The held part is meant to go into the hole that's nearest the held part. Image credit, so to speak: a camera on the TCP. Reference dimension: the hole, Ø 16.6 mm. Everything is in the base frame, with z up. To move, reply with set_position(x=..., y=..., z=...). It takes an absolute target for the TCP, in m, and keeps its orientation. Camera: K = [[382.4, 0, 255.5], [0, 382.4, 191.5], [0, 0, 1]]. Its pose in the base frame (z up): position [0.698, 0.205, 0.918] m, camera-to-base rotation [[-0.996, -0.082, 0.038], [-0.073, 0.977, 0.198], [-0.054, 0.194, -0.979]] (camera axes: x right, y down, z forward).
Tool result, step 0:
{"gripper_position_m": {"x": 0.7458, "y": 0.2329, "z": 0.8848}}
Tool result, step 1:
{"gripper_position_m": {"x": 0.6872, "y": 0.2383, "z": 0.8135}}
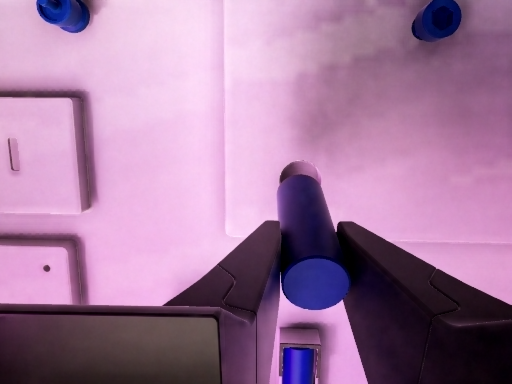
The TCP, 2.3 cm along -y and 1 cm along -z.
set_position(x=0.6872, y=0.2153, z=0.8035)
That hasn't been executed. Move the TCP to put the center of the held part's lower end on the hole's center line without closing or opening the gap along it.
set_position(x=0.6857, y=0.2371, z=0.8135)
